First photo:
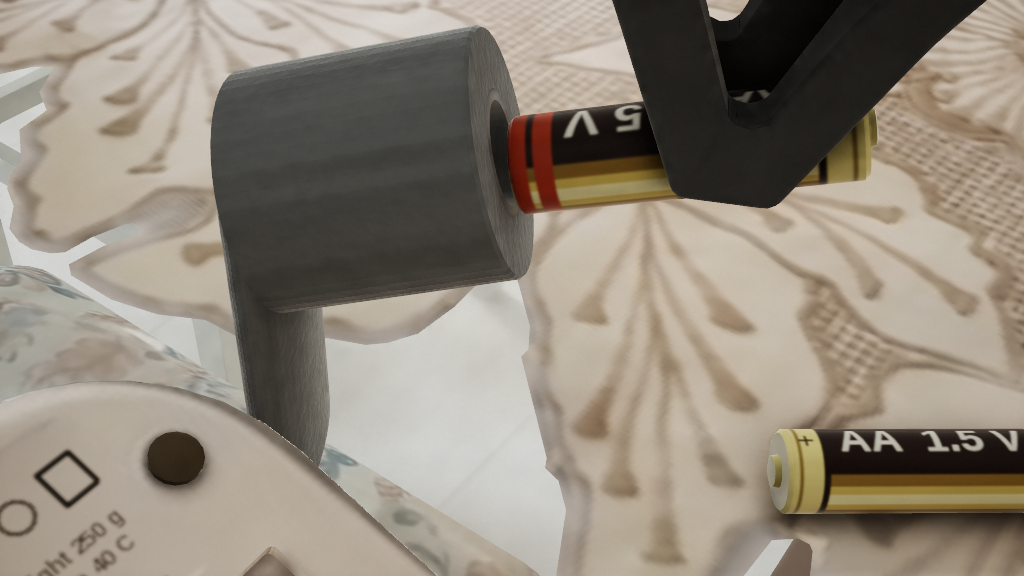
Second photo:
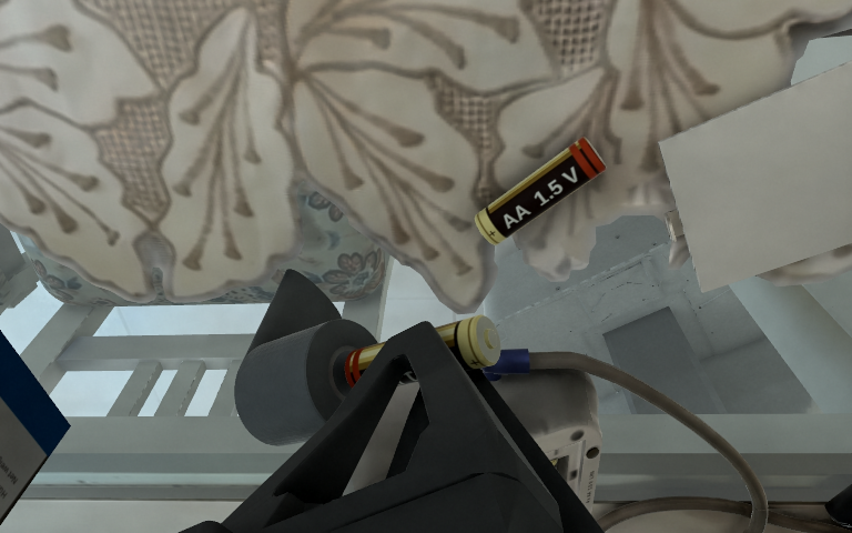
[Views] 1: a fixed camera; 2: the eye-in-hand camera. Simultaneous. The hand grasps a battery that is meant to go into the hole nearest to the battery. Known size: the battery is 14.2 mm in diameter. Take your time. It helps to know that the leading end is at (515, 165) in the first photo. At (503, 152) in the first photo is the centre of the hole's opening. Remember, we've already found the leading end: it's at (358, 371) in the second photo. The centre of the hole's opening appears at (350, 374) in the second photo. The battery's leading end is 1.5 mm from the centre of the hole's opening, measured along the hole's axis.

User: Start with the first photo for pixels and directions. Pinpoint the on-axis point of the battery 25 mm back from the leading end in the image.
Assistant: (690, 147)
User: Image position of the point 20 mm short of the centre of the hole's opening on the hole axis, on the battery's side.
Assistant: (641, 130)
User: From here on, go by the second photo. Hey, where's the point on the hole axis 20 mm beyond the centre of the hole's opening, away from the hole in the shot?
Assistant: (397, 362)
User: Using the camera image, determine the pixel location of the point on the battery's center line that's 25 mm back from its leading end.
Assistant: (420, 356)
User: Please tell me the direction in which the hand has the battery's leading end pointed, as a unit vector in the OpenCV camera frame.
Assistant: [-0.80, 0.29, 0.52]
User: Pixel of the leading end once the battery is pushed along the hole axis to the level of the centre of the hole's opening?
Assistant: (355, 372)
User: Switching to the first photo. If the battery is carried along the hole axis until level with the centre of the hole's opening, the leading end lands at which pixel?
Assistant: (506, 167)
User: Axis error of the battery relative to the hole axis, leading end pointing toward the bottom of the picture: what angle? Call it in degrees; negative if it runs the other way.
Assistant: -3
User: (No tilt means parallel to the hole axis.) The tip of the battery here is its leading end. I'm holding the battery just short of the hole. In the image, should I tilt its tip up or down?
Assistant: Down
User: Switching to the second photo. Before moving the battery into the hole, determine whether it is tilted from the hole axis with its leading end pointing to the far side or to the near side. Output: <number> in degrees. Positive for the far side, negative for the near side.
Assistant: -3
